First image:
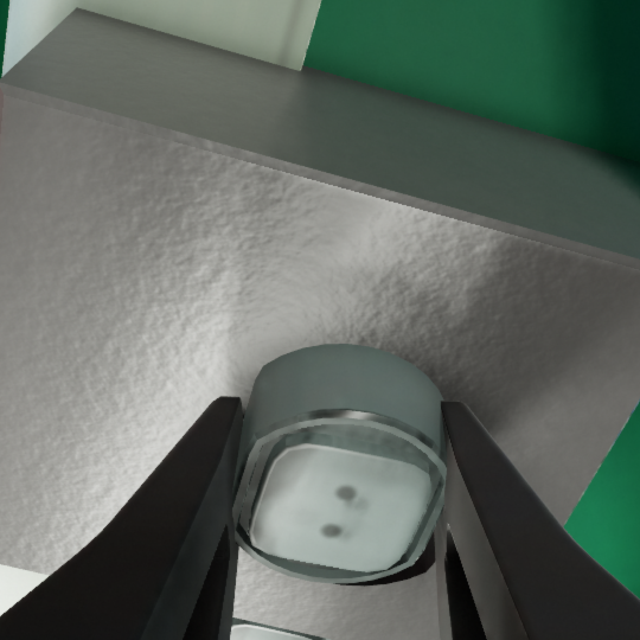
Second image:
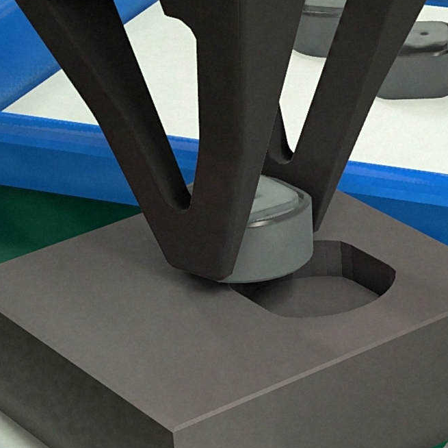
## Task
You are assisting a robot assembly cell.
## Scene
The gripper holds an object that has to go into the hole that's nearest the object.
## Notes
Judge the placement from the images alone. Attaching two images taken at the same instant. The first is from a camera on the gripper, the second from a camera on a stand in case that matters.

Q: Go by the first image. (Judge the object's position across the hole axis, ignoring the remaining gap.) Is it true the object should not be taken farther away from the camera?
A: No
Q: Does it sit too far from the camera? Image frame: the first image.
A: No.
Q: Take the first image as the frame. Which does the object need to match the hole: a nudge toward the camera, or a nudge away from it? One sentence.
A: It needs a nudge away from the camera.
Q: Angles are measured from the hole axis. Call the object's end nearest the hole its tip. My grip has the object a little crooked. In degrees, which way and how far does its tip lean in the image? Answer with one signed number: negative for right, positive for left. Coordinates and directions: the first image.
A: 3.7°
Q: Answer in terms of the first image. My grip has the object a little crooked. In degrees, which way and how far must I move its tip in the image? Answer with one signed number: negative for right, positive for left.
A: -3.7°
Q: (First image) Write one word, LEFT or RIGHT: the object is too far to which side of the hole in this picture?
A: LEFT
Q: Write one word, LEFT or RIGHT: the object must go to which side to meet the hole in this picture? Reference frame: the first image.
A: RIGHT
